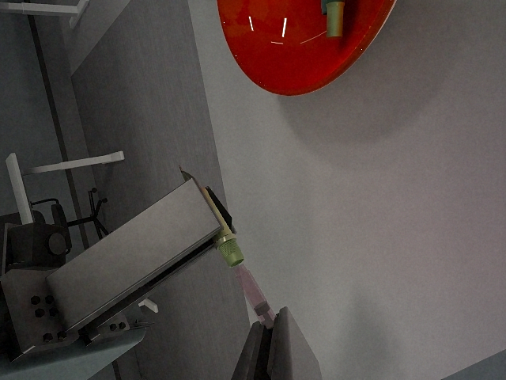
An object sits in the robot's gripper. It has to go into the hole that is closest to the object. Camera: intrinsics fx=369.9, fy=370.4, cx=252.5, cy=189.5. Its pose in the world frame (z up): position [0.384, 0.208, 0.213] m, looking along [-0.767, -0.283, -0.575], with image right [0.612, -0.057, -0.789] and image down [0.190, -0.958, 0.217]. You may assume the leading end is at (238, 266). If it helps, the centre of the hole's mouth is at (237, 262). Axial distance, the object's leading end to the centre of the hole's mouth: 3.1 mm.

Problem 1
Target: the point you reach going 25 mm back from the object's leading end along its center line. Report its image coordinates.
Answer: (266, 315)
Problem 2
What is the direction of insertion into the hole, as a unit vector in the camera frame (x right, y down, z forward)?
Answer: [-0.50, -0.79, 0.36]
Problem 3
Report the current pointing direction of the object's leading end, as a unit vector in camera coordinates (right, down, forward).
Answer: [-0.50, -0.87, 0.01]
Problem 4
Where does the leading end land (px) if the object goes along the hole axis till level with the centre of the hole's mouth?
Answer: (235, 261)
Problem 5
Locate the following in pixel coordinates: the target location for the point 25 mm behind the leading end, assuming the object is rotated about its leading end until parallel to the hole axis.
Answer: (266, 317)
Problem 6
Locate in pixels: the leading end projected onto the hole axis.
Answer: (240, 268)
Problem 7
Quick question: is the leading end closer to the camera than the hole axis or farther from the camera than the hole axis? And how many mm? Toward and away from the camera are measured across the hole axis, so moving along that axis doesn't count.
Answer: closer, 5.4 mm
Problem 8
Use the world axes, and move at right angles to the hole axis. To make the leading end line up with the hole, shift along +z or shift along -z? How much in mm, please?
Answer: -z, 3.0 mm
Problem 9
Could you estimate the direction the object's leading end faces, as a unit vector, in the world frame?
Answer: [-0.47, 0.86, 0.20]
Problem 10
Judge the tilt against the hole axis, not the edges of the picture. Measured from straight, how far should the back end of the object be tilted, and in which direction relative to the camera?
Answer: 21°, toward the camera
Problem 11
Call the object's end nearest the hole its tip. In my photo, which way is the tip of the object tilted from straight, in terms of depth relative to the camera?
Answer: Toward the camera
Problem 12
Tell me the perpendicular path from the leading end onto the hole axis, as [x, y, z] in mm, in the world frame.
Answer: [-3.1, -3.3, -3.0]
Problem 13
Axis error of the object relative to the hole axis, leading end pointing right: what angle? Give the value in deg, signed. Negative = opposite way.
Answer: 0
